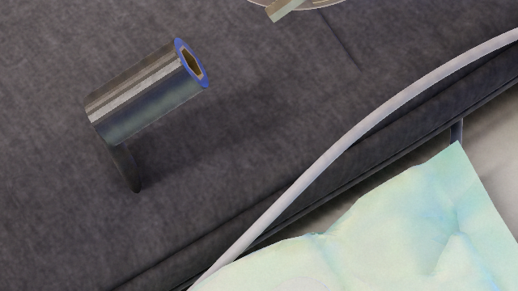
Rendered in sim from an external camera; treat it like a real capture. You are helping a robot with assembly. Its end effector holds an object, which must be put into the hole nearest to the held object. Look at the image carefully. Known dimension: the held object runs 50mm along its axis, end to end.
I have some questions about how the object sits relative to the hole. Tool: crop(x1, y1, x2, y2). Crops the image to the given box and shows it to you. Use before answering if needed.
crop(150, 0, 340, 190)
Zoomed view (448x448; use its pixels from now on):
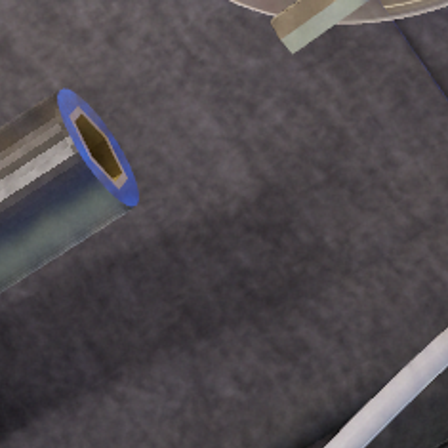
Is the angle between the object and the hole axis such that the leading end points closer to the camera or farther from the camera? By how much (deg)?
3 degrees closer
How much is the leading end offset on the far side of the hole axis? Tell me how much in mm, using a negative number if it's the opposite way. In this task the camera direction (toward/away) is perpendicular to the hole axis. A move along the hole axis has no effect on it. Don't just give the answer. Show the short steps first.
Leading end at (282, 36), hole at (98, 147)
Gap along the axis ≈ 26.3 mm
Pushed straight in, it lands at (107, 148)
Its miss has a component of 6.9 px farther from the camera
Scale that way ≈ 2.21 px/mm
Offset = 6.9 / 2.21 = 3.1 mm
=> 3.1
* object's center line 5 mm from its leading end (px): (315, 13)
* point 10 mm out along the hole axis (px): (164, 104)
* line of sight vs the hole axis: 74 degrees
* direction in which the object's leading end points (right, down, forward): [-0.80, 0.55, 0.22]
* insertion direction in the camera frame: [-0.82, 0.51, 0.27]
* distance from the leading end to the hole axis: 3.2 mm
